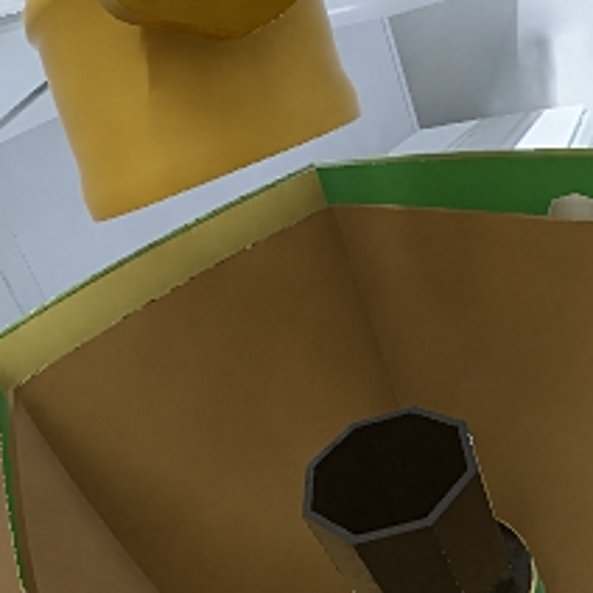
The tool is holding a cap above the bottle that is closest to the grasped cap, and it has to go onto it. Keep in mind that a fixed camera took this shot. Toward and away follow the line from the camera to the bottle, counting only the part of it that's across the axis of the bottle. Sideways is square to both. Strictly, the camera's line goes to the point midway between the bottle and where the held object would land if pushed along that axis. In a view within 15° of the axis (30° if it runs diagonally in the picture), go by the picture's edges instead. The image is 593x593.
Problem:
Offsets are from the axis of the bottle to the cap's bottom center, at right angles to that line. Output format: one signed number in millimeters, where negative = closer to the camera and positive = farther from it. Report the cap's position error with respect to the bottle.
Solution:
3.8

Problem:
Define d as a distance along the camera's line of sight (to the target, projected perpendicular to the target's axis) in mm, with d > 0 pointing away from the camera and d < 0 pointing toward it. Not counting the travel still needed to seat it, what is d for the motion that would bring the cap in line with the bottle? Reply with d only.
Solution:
-3.8

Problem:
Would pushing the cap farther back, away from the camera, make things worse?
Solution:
Yes

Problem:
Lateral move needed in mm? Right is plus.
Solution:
3.6 mm

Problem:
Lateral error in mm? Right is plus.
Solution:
-3.6 mm
